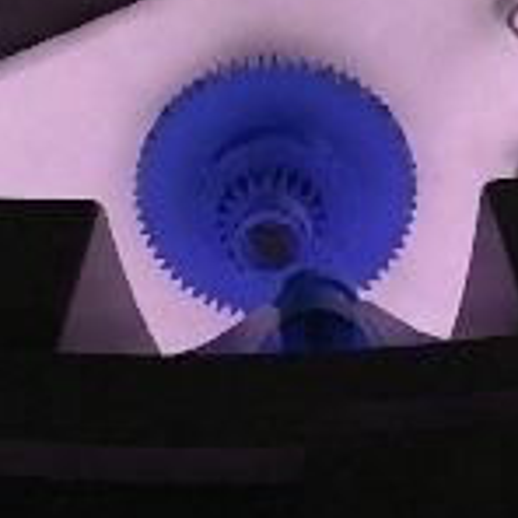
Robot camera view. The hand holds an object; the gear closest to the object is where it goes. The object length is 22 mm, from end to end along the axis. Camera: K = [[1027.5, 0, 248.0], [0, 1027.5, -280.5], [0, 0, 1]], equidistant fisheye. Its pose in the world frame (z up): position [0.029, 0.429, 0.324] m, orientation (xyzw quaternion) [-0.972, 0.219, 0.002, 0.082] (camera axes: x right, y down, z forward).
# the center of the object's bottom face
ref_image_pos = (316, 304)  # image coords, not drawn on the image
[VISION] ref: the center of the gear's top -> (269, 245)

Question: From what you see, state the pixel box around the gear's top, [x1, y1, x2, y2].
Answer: [229, 208, 310, 281]

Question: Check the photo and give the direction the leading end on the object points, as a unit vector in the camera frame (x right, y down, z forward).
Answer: [0.06, 0.10, 0.99]

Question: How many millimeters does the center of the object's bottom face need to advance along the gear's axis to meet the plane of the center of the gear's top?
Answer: 26.0 mm

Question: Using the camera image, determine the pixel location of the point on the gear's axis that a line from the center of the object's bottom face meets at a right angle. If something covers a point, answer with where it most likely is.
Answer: (266, 297)

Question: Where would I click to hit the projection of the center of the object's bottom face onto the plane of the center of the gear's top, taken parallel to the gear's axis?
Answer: (313, 252)

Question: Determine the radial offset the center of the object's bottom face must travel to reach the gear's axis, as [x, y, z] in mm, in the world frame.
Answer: [-6.8, 4.8, 0.0]

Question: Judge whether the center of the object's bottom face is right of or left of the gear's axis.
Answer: right

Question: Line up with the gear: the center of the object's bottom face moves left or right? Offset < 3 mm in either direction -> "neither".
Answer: left

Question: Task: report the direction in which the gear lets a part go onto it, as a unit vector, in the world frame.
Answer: [0.00, 0.00, -1.00]

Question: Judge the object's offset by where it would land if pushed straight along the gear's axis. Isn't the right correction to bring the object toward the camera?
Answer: Yes

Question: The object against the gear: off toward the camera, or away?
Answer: away

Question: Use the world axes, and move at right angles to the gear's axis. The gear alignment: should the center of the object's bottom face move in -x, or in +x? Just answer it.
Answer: -x

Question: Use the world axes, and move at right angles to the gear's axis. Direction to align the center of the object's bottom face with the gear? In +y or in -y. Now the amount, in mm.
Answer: 4.8 mm +y

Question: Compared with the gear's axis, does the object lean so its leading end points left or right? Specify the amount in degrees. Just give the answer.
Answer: 1° right
